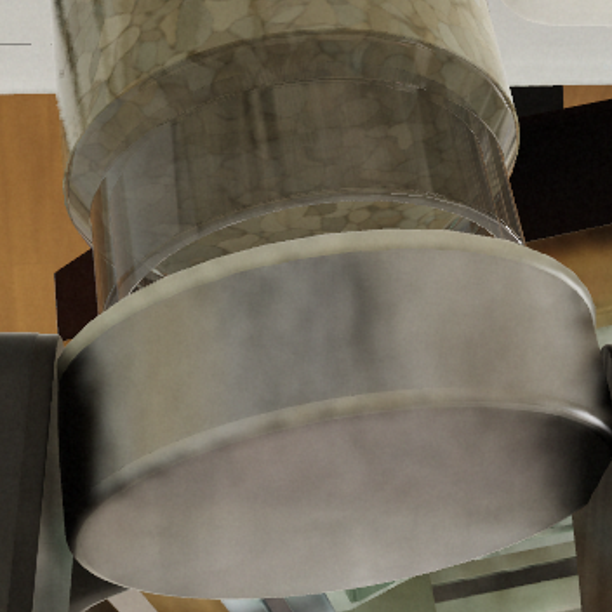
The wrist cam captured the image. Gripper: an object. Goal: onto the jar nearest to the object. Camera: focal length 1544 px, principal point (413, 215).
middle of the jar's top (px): (319, 313)
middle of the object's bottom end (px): (326, 359)
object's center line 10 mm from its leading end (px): (344, 471)
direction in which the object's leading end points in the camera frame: [-0.17, -0.86, 0.47]
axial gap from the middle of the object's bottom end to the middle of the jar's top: 7.3 mm
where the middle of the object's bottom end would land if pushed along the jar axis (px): (313, 285)
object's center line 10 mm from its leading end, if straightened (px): (345, 468)
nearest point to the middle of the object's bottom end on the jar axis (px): (331, 385)
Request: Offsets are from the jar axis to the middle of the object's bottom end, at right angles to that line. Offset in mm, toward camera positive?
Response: 5.1 mm
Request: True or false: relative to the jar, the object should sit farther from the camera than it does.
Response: True
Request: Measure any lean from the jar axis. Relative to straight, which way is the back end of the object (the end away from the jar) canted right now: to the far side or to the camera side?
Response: Far side
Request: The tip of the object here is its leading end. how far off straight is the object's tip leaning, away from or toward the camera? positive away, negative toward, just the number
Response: -3°
